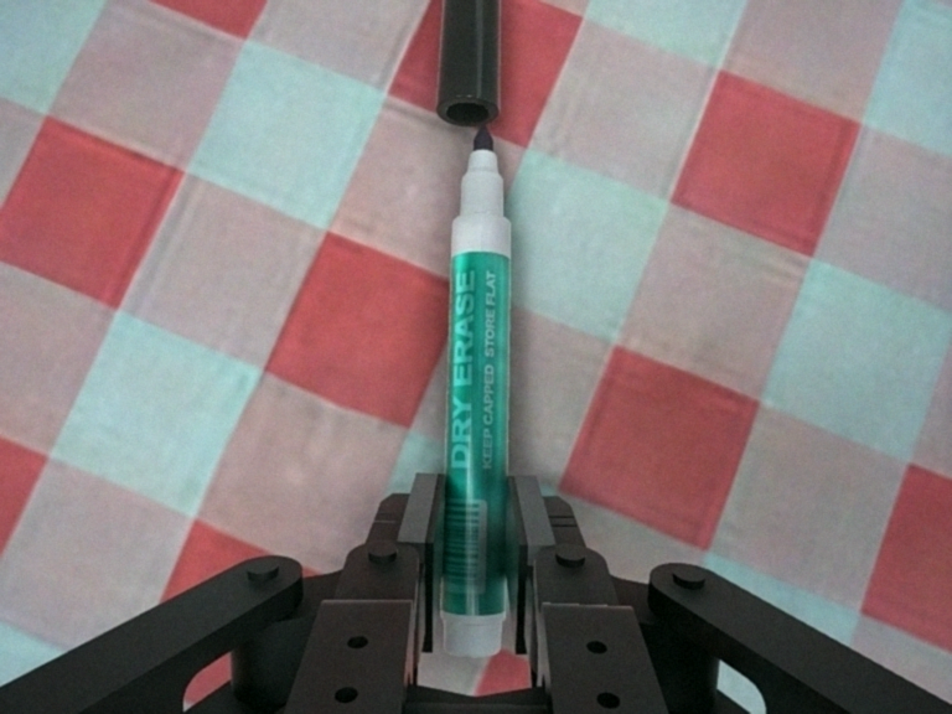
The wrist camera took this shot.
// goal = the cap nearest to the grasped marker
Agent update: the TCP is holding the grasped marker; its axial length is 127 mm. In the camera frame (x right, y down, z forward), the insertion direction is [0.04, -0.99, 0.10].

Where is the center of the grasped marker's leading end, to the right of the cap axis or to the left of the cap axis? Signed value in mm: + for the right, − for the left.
4

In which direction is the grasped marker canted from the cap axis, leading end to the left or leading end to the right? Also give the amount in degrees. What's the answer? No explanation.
left, 0.8°

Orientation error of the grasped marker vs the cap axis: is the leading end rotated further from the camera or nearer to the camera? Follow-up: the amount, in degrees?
further, 3.8°

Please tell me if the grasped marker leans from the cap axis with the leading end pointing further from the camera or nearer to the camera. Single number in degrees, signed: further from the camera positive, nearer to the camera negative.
3.8

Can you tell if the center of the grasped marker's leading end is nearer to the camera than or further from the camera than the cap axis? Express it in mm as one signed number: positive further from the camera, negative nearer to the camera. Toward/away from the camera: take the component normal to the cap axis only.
2

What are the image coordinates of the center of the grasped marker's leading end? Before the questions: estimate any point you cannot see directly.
[483, 126]

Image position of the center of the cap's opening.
[467, 113]

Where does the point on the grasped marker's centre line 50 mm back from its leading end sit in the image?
[479, 314]

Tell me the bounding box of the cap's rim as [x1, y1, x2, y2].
[446, 102, 488, 123]

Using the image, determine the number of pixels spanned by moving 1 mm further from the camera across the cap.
1.9

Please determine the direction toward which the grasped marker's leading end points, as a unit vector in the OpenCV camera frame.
[0.02, -0.99, 0.17]

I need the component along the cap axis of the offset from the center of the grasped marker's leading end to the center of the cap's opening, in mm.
3 mm

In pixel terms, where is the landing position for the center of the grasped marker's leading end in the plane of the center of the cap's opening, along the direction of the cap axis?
[484, 116]
